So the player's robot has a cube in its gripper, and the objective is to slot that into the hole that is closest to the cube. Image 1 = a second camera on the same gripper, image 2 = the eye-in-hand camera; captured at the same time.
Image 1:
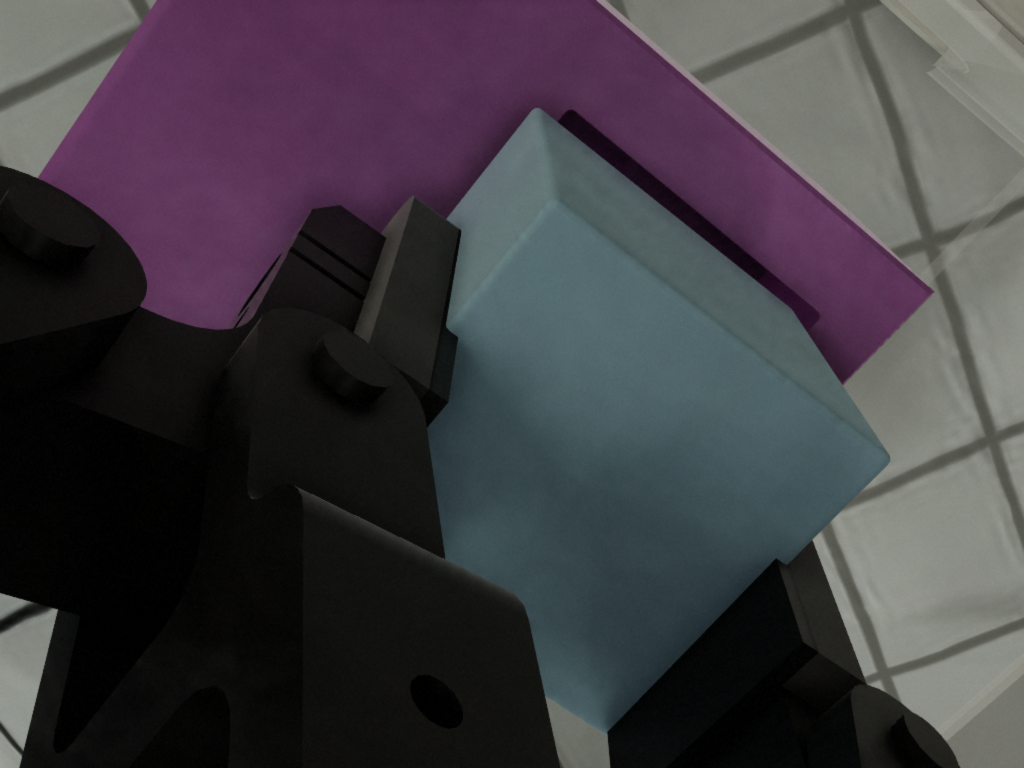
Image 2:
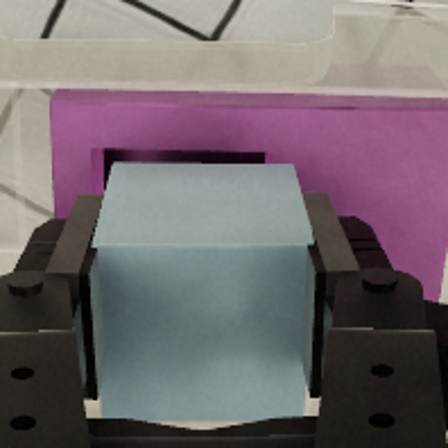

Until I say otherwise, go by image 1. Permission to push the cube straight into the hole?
Not yet. Shift the cube 2.9 mm to the right and 3.1 mm further from the camera. Then push it straight in.
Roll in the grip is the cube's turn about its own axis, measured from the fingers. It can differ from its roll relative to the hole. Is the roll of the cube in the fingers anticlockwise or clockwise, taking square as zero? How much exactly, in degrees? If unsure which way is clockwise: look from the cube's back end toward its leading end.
clockwise, 1 deg
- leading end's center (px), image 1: [561, 337]
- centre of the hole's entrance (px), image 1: [589, 340]
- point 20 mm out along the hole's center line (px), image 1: [608, 416]
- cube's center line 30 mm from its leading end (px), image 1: [581, 467]
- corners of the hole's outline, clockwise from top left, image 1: [569, 106], [823, 315], [607, 541], [358, 365]
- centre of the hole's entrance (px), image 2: [181, 233]
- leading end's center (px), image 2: [202, 243]
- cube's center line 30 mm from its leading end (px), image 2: [203, 324]
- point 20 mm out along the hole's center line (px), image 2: [178, 282]
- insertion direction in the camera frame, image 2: [-0.01, -0.23, 0.97]
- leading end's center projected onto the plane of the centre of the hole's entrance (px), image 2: [202, 232]
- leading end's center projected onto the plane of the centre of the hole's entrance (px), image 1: [558, 320]
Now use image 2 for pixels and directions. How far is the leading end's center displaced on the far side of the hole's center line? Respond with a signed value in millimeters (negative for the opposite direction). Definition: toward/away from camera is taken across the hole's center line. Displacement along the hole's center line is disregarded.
-0.4
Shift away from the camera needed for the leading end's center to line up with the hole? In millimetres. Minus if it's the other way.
0.4
